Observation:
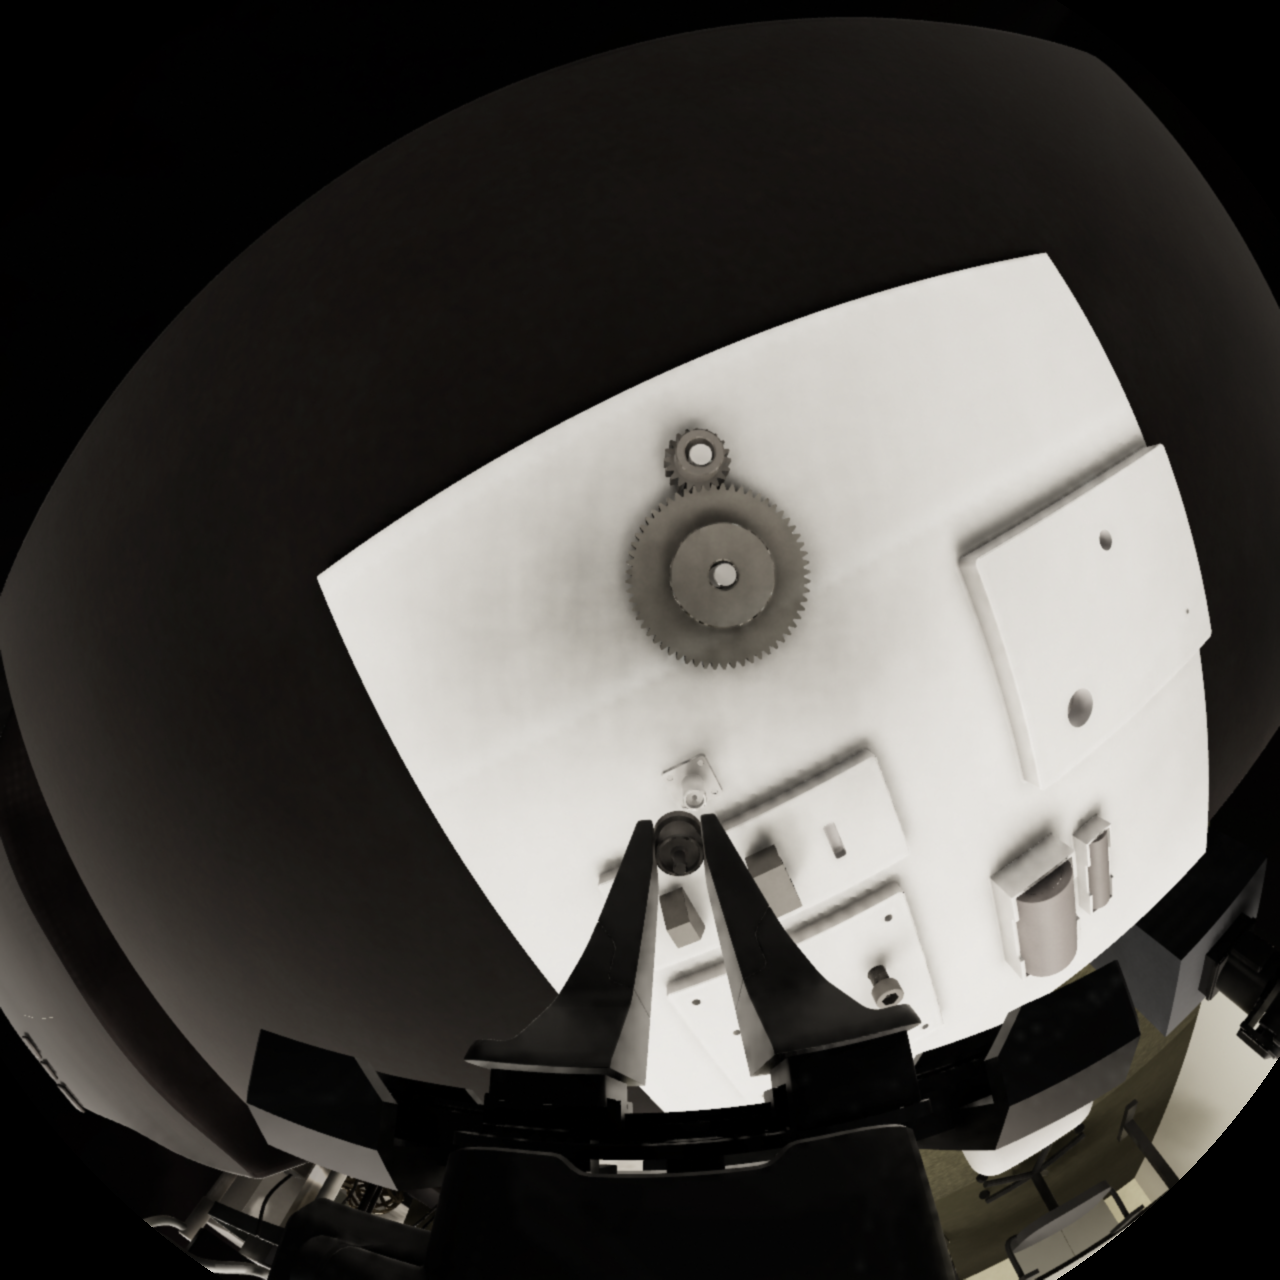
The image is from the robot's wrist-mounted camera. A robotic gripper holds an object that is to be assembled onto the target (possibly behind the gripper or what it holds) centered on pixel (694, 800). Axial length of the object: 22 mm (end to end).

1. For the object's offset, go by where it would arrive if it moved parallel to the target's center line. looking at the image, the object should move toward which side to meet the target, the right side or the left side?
the right side
